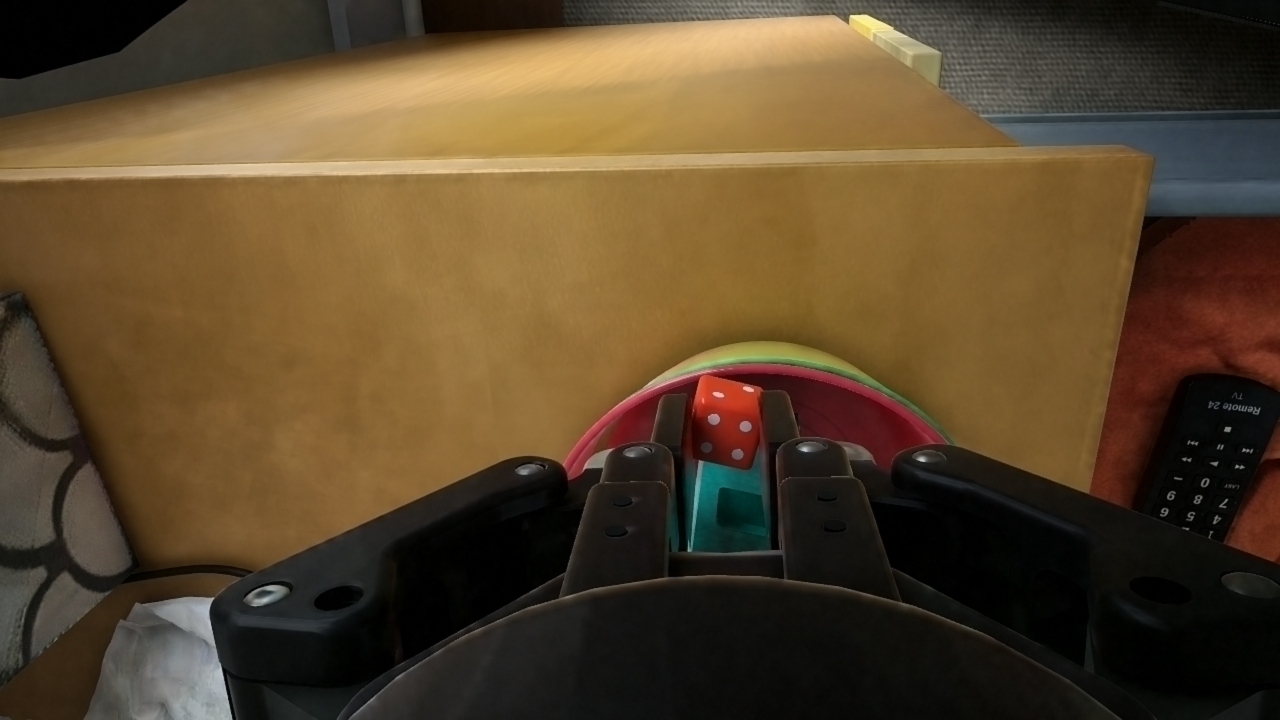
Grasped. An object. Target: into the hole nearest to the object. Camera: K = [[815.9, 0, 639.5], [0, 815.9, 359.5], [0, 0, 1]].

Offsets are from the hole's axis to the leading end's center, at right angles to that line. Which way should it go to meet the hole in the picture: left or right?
Right
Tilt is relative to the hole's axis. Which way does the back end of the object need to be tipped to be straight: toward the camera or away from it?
The back end needs to be tipped toward the camera.
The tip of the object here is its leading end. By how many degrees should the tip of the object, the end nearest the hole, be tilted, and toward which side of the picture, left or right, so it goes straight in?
2° to the right
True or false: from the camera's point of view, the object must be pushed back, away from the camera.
True
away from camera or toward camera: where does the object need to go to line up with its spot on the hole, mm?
away from camera, 3.3 mm
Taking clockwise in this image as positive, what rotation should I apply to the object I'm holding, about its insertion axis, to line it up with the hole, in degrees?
+3°
